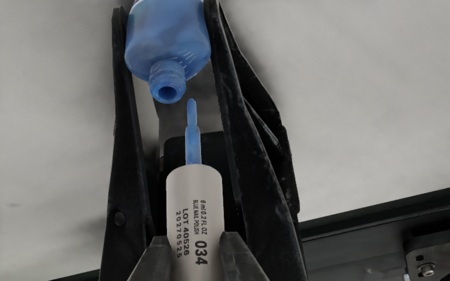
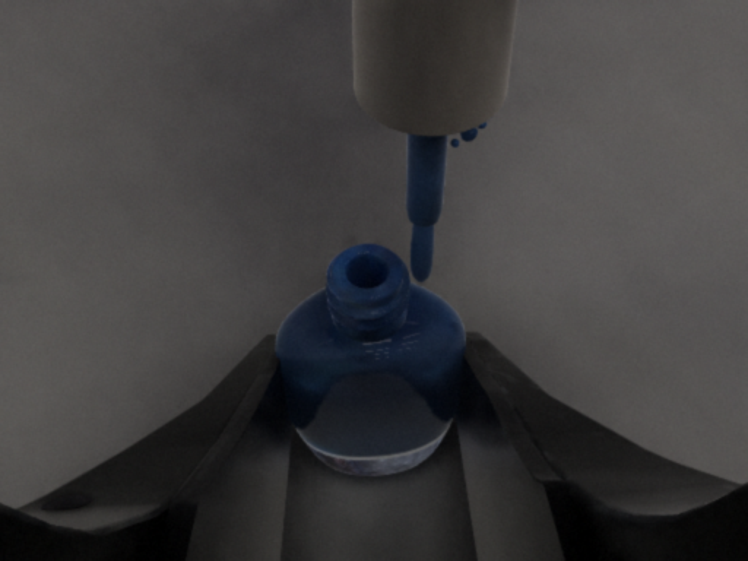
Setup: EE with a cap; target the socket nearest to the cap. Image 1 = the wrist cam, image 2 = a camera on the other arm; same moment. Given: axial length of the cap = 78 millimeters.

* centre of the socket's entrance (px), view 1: (167, 93)
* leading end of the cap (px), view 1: (191, 99)
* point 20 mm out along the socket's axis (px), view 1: (167, 138)
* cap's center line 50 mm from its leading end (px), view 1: (195, 226)
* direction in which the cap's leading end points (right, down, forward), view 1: [-0.07, -0.76, 0.64]
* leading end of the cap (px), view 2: (420, 278)
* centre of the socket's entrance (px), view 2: (367, 270)
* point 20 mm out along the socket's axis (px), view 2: (364, 175)
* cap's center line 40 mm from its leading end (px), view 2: (432, 40)
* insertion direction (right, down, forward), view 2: [0.01, 0.59, 0.81]
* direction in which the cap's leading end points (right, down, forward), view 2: [0.02, 0.61, 0.79]
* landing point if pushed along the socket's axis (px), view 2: (420, 285)
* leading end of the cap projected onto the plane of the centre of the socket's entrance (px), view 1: (191, 96)

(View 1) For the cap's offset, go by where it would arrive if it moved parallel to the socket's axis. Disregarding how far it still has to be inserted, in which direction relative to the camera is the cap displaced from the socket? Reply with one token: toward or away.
away

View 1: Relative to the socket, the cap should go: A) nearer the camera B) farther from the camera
A

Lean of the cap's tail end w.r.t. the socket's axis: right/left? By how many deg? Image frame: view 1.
left, 1 degree

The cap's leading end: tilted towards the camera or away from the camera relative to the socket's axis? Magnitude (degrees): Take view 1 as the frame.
away, 1 degree

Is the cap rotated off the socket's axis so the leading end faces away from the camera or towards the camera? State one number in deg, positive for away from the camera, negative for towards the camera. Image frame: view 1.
1

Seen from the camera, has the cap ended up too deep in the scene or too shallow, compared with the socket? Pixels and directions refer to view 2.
Too shallow

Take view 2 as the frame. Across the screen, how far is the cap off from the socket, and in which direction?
7.8 mm to the right
